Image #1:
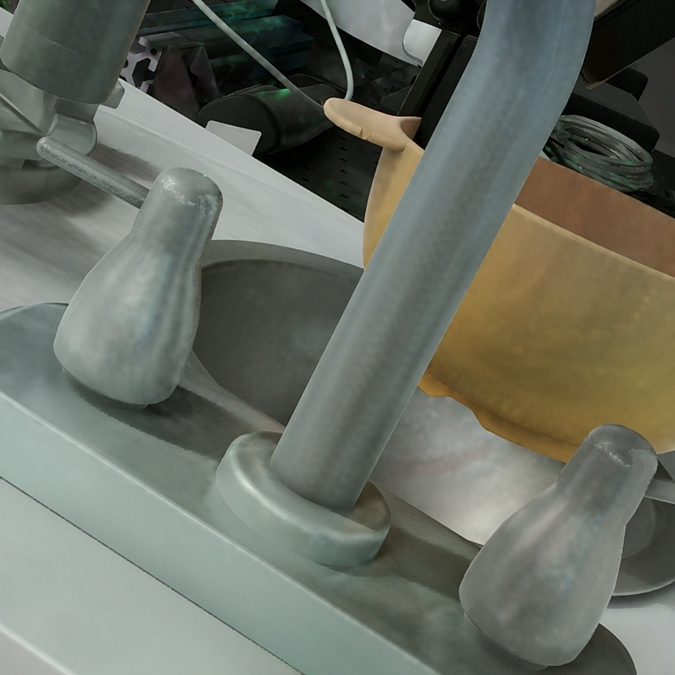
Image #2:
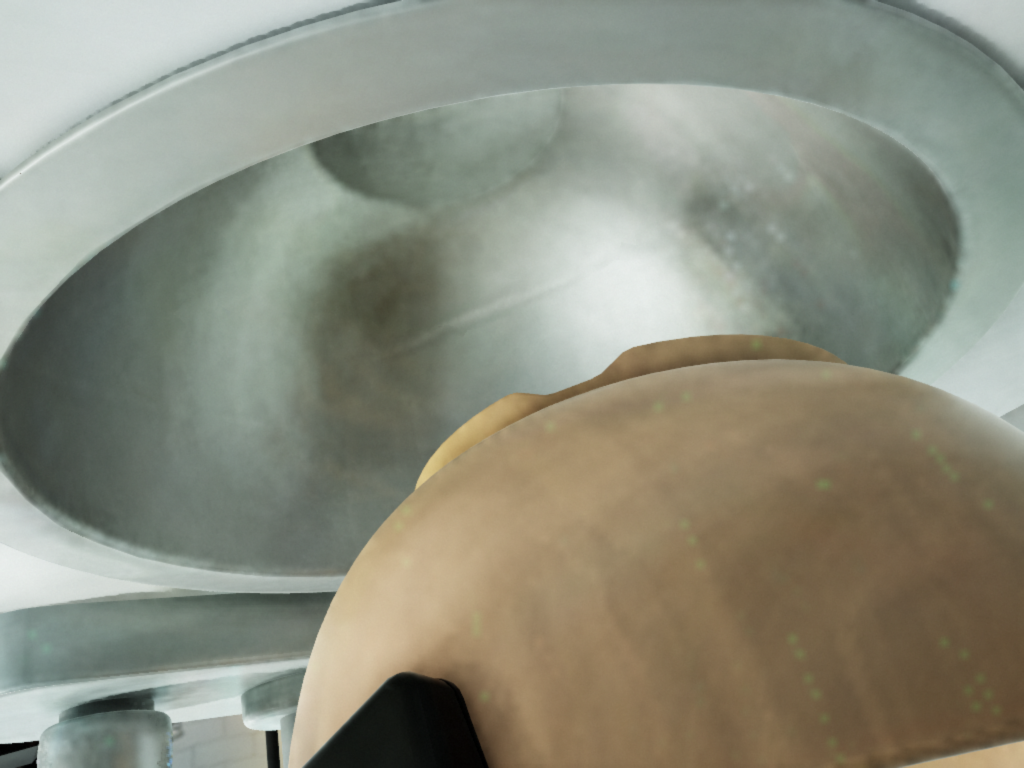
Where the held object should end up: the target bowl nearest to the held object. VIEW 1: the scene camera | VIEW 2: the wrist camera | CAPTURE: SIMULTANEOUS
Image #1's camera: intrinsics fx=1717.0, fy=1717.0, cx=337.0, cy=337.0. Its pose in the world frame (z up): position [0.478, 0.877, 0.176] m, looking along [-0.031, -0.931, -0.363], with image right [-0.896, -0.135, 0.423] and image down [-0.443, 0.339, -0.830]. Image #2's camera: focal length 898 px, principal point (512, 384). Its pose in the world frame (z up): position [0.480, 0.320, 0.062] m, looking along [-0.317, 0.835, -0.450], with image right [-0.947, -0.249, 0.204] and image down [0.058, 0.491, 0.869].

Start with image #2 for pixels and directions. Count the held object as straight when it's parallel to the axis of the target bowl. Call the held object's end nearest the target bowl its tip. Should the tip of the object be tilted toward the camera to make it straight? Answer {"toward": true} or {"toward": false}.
{"toward": true}
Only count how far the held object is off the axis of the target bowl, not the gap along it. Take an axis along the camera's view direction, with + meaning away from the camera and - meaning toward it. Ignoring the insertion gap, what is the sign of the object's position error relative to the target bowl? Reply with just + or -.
+
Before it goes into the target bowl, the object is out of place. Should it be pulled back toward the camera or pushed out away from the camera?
Pulled back
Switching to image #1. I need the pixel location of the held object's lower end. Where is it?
(510, 402)
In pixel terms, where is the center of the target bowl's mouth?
(422, 399)
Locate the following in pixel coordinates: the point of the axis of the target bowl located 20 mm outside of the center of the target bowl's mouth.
(455, 338)
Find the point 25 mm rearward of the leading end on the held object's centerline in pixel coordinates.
(549, 320)
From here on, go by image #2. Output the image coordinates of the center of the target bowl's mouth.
(503, 423)
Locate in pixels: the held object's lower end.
(639, 472)
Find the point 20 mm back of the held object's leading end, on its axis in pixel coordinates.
(674, 587)
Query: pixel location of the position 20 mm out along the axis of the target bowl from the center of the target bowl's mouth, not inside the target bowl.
(529, 541)
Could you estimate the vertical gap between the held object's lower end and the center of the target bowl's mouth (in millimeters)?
11 mm
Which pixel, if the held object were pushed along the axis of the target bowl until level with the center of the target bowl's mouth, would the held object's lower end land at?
(622, 415)
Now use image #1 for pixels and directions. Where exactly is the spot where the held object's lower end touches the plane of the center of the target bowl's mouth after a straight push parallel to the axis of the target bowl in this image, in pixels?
(492, 434)
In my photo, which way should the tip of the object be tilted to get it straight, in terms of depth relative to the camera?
Away from the camera
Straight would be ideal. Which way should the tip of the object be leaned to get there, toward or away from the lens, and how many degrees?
Away from the lens, 6.0°
